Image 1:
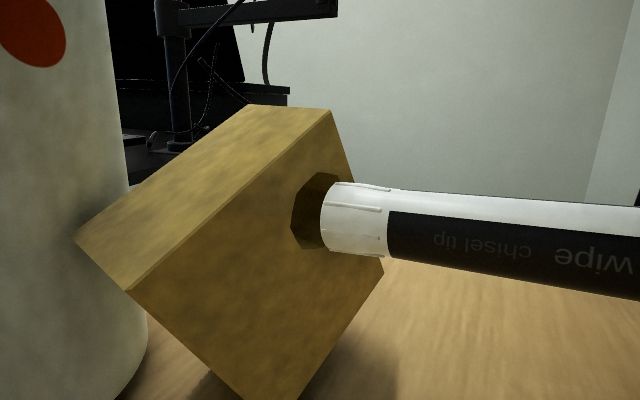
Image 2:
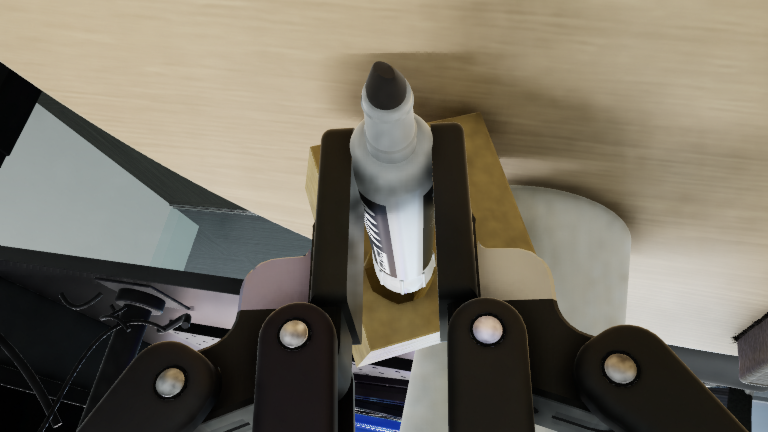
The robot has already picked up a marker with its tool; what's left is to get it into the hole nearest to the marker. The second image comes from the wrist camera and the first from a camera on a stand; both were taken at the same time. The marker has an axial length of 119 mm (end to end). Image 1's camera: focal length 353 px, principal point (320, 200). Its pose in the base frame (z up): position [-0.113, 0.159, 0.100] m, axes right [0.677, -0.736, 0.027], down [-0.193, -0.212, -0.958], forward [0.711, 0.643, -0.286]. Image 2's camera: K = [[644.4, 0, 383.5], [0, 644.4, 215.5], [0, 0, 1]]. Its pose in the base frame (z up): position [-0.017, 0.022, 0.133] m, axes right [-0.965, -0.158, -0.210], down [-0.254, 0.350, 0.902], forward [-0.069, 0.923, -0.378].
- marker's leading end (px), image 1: (337, 215)
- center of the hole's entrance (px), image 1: (320, 211)
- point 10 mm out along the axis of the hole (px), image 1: (347, 220)
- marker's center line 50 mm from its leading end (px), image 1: (551, 243)
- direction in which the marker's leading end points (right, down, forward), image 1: [-0.85, -0.09, 0.51]
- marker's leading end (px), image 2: (404, 264)
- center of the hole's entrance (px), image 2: (399, 268)
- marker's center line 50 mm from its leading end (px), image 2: (399, 215)
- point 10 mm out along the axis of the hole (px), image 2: (405, 259)
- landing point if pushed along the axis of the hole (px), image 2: (400, 270)
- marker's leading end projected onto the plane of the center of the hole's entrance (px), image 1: (319, 210)

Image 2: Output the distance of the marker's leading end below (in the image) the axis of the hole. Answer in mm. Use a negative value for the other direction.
0.5

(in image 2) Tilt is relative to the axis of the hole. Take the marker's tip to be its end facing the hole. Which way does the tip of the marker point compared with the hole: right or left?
Right

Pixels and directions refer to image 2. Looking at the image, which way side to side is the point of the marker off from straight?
Right

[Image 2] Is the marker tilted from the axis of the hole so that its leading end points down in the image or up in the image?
up

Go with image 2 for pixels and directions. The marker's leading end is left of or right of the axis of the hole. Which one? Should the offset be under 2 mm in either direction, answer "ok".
ok

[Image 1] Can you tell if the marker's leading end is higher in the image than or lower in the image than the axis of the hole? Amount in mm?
higher, 0.2 mm

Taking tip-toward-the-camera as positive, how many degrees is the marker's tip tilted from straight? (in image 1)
8 degrees

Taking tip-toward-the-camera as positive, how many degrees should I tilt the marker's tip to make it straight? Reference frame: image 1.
-8 degrees
